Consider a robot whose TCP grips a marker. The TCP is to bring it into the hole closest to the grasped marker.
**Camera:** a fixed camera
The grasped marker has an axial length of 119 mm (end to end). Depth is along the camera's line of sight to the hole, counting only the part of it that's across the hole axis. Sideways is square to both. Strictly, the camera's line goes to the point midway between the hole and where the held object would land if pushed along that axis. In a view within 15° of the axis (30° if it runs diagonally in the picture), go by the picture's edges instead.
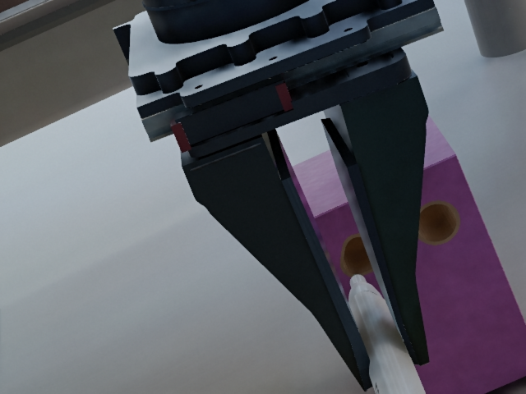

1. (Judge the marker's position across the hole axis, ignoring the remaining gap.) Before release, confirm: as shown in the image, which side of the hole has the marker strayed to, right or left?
Left
